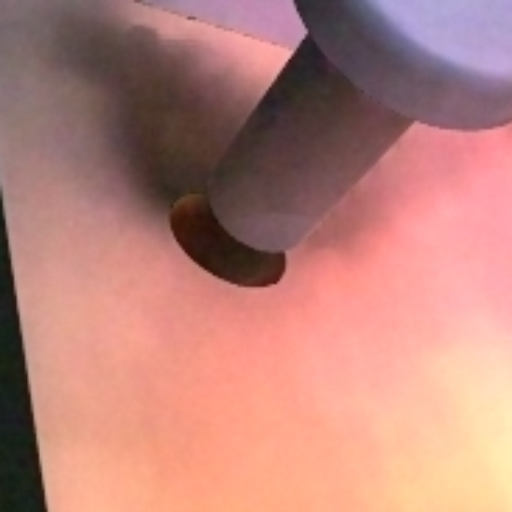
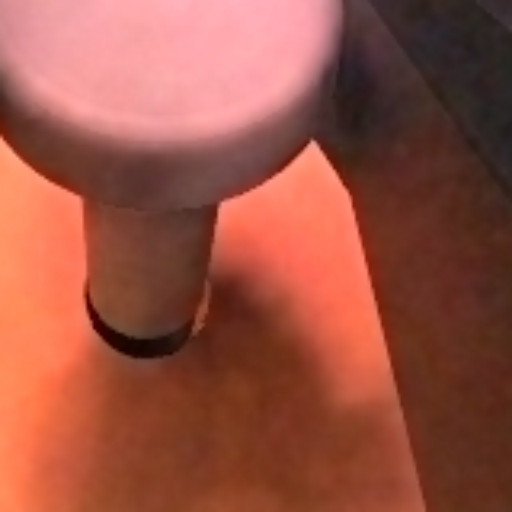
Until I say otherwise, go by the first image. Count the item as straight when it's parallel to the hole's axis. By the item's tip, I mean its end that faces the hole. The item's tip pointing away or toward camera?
away
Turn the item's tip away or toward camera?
toward
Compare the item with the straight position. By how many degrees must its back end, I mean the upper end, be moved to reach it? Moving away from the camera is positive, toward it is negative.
+17°
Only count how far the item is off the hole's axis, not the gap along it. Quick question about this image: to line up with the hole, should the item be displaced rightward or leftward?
It should be displaced leftward.
